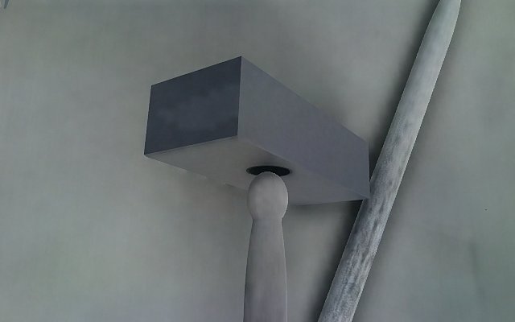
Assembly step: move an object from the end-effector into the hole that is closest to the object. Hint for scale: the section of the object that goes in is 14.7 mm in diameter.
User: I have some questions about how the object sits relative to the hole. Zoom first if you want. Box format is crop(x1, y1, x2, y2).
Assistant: crop(180, 102, 400, 322)
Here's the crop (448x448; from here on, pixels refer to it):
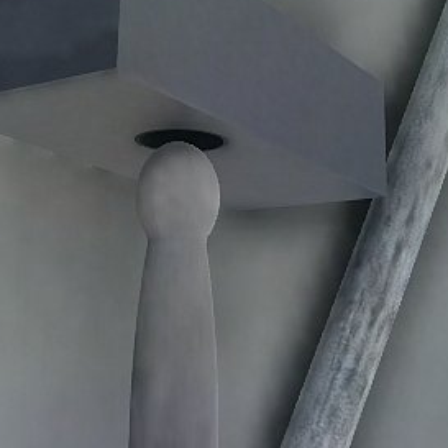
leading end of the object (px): (178, 142)
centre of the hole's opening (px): (181, 141)
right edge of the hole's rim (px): (223, 142)
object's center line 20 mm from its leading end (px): (176, 255)
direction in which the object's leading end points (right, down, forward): [0.02, -0.96, 0.27]
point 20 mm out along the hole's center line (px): (178, 249)
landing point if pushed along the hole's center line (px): (178, 130)

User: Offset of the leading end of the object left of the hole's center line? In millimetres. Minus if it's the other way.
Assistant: 0.5

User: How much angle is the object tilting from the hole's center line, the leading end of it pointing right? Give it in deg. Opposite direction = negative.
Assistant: -1

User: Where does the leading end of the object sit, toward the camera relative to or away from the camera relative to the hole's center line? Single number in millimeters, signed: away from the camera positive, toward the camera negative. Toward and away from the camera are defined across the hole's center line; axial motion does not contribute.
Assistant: -7.4

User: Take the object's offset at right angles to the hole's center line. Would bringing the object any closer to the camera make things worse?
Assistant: Yes
